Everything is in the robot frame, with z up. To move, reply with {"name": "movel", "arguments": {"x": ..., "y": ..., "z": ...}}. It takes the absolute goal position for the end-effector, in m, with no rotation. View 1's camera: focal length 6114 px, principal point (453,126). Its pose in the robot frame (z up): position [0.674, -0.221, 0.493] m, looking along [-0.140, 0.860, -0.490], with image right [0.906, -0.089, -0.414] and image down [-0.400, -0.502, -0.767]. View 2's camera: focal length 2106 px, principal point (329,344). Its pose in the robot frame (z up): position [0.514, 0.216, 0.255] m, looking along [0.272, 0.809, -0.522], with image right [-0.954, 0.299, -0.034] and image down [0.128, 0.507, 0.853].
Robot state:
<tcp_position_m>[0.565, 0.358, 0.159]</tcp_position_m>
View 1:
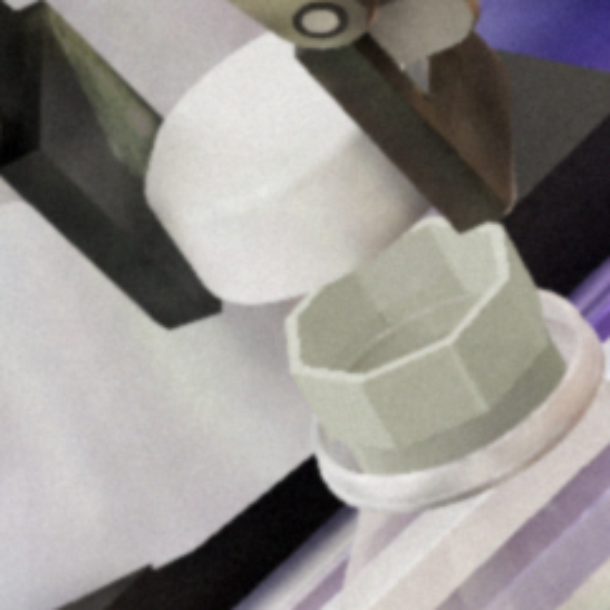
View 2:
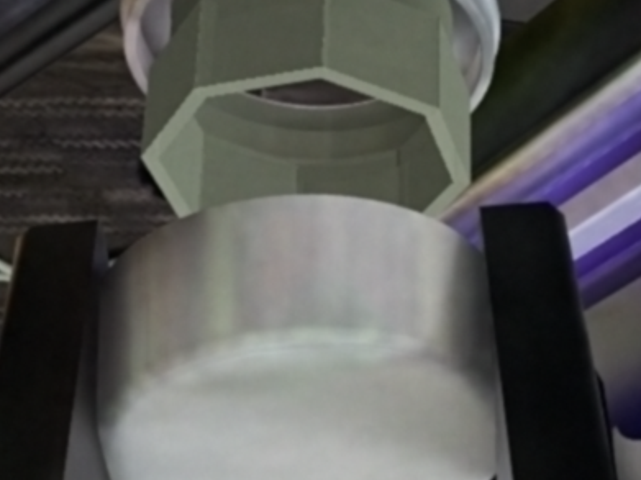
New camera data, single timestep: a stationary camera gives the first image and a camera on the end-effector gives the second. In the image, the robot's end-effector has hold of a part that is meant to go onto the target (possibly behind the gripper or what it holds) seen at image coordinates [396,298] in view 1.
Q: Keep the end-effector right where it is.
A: {"name": "movel", "arguments": {"x": 0.565, "y": 0.358, "z": 0.159}}
